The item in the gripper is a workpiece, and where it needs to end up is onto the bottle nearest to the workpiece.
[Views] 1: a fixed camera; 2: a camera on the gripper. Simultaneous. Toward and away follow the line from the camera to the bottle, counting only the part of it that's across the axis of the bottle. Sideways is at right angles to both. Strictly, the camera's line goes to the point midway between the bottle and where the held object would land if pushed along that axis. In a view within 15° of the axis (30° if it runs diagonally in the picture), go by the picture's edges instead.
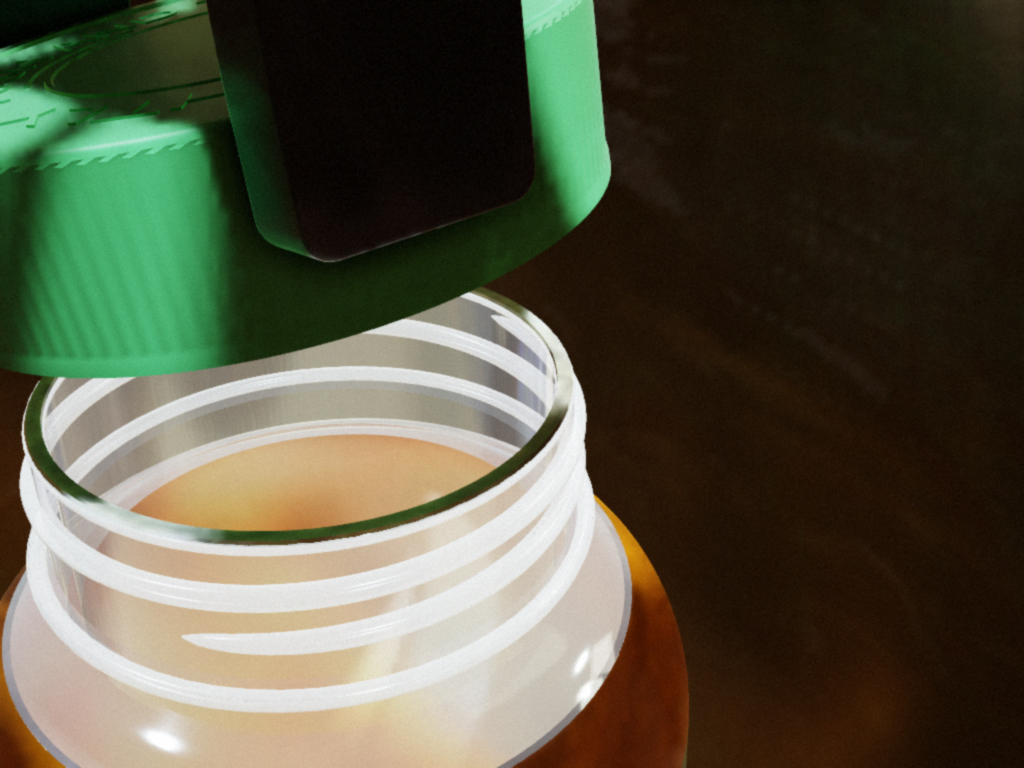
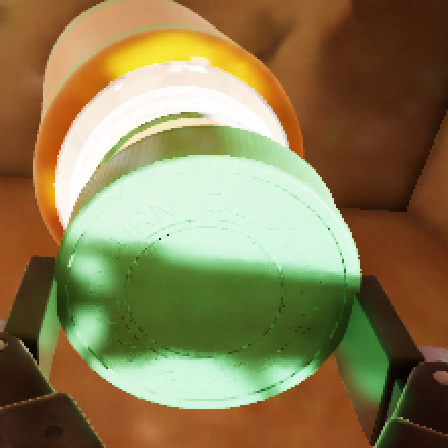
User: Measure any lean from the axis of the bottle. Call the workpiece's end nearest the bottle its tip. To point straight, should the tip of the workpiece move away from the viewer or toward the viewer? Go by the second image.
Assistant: away
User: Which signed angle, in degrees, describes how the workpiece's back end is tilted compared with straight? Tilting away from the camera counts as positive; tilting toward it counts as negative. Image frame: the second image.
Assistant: +3°
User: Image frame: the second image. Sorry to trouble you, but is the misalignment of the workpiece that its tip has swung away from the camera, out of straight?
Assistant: No
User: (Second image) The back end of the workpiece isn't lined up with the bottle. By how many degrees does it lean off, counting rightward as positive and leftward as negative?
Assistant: -9°
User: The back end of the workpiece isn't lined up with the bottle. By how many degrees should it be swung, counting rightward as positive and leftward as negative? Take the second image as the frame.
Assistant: +9°
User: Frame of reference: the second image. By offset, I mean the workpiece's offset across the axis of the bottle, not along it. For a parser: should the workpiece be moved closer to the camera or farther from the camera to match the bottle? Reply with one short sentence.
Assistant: It should be moved closer to the camera.
